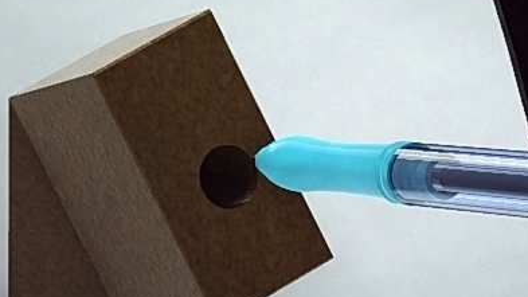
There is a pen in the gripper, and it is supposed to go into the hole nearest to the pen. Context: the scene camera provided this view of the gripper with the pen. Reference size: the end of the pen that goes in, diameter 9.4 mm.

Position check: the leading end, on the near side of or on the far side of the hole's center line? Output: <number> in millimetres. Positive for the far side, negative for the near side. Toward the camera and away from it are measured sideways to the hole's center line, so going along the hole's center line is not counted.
-0.4
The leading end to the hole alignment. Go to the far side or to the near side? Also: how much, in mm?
0.4 mm to the far side
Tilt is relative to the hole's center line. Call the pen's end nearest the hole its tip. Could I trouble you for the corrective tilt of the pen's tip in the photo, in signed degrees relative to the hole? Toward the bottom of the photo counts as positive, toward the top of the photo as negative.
+9°
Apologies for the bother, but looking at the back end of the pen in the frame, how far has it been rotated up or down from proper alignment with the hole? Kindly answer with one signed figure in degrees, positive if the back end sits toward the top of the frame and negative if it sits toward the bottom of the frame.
-9°
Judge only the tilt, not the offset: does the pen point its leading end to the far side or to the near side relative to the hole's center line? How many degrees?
1° to the near side
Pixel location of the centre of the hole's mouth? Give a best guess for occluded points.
(228, 176)
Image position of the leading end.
(251, 159)
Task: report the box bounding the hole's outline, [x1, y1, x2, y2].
[199, 145, 257, 208]
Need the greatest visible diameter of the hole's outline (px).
64
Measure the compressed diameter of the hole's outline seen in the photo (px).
57
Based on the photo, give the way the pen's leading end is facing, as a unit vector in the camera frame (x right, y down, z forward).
[-0.50, -0.04, 0.87]
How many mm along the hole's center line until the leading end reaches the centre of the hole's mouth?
10.8 mm
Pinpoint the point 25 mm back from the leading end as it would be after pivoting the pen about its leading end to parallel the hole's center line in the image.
(317, 143)
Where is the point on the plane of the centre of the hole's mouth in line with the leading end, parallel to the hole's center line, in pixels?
(223, 165)
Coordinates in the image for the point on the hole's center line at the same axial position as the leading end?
(256, 170)
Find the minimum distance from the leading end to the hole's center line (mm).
2.2
